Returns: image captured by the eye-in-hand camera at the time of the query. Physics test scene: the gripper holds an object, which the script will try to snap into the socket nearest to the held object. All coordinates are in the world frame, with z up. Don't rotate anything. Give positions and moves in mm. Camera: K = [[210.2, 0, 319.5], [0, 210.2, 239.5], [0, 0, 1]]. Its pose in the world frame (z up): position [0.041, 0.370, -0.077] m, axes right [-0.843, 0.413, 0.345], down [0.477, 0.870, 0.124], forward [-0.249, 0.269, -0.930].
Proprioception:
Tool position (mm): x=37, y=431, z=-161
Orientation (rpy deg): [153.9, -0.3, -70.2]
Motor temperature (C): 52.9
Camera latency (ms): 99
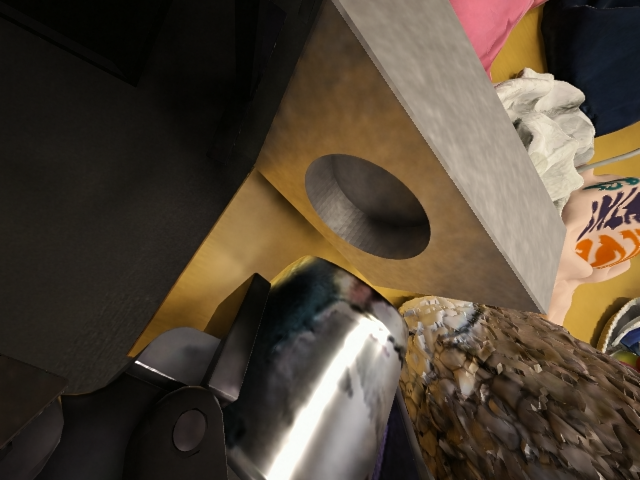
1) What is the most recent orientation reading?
[153.9, -0.3, -70.2]

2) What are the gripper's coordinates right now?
x=37, y=431, z=-161

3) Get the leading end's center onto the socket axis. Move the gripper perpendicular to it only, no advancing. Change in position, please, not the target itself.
x=7, y=-18, z=-3
